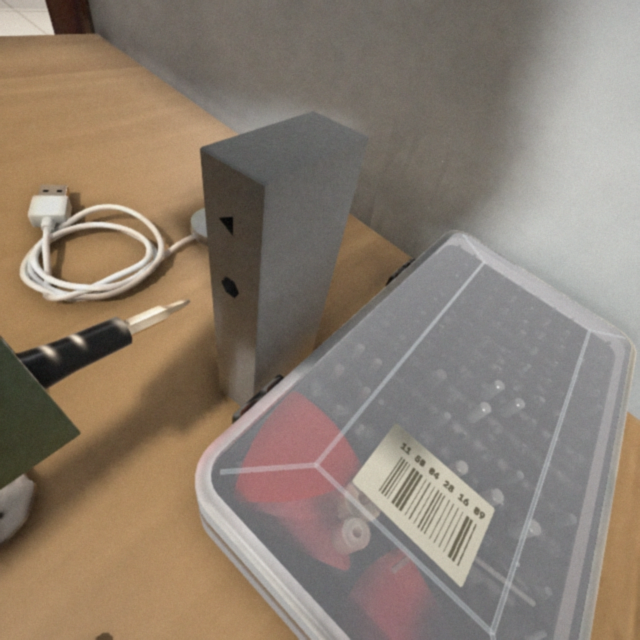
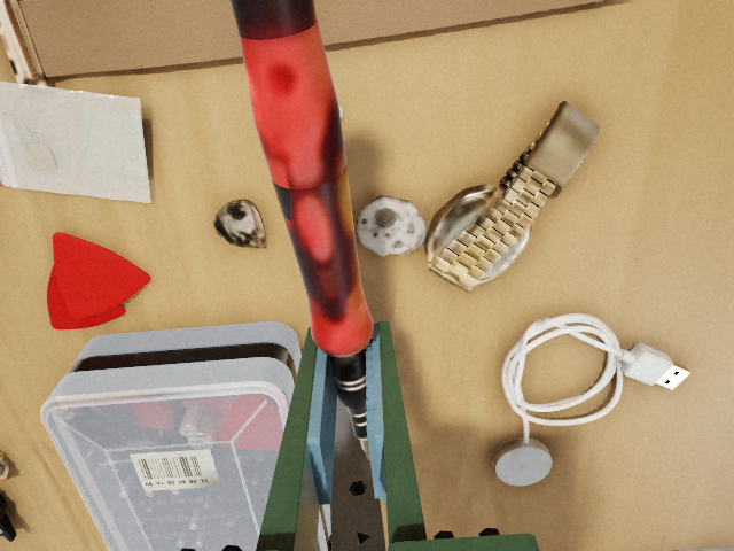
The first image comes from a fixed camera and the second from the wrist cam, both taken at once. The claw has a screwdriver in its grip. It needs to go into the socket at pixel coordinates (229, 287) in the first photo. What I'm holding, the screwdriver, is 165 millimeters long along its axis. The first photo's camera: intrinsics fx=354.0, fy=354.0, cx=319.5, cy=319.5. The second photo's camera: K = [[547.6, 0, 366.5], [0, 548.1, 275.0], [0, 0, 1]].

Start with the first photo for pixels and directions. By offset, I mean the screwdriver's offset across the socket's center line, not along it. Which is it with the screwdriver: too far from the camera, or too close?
Too far from the camera, 6.8 mm.
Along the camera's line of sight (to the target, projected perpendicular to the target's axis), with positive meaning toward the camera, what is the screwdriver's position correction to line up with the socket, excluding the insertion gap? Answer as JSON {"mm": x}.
{"mm": 6.8}
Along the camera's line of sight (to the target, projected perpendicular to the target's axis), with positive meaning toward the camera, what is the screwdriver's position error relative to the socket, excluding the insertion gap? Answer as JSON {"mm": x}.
{"mm": -6.8}
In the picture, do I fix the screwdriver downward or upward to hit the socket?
Fix it downward in the picture.
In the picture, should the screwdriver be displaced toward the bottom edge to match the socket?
Yes
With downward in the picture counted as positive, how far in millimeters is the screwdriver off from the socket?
-2.8 mm
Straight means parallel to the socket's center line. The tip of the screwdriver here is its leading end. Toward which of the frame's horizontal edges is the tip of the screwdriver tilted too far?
Toward the bottom edge
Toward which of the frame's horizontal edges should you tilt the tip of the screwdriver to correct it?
Toward the top edge
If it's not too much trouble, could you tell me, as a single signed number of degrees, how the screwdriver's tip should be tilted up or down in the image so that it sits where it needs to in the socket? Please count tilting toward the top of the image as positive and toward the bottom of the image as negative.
+7°
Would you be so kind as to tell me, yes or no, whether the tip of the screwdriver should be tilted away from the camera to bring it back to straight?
No
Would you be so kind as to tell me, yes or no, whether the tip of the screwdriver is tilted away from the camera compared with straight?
Yes
